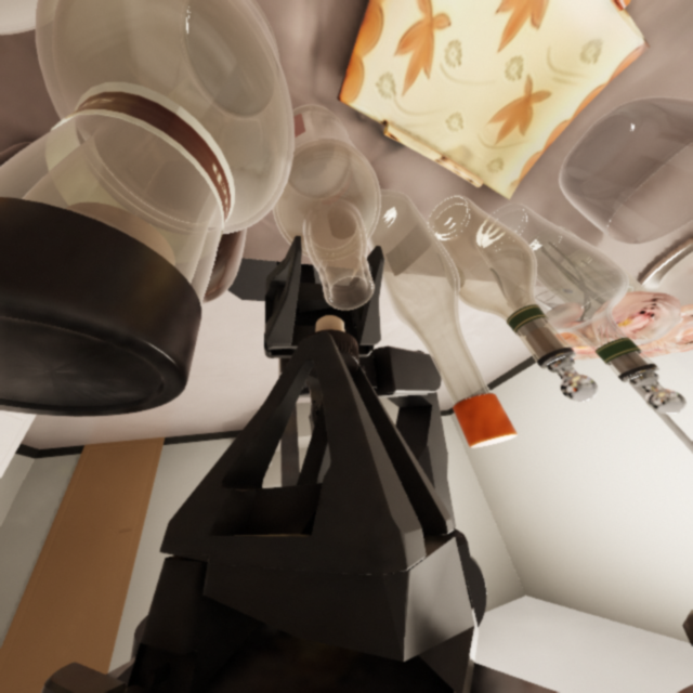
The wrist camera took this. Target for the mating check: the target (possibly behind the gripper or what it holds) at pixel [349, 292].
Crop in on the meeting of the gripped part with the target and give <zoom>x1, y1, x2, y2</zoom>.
<zoom>240, 220, 390, 370</zoom>
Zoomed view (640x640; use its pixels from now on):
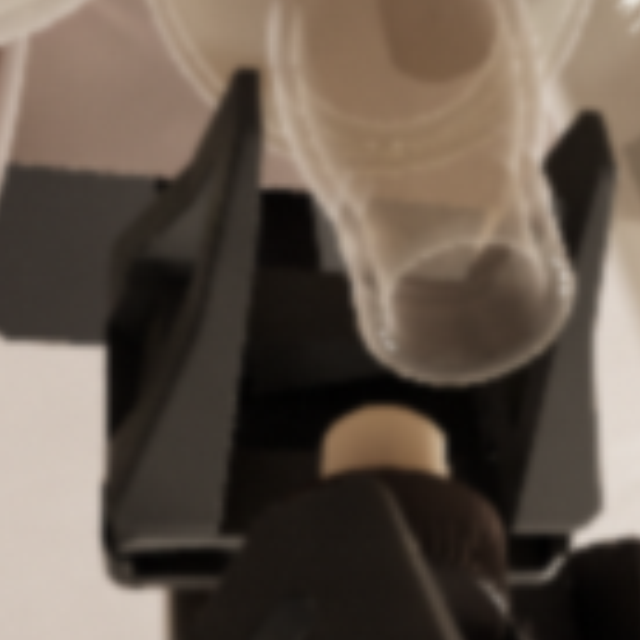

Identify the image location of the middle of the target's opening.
(468, 310)

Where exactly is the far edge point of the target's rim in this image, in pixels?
(476, 366)

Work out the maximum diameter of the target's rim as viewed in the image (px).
167 px

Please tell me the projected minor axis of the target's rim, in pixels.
121 px

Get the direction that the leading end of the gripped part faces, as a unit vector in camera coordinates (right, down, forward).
[-0.04, -0.82, 0.58]

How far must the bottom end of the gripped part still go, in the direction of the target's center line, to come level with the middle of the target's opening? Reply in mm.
20 mm

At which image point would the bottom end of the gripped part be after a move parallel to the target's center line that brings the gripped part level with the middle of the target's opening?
(365, 333)

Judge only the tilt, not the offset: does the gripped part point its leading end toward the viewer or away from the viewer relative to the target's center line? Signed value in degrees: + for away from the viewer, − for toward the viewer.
2

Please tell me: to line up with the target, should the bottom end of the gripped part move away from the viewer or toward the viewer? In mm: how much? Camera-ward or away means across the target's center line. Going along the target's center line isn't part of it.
0 mm

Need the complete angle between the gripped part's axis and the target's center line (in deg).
7 degrees
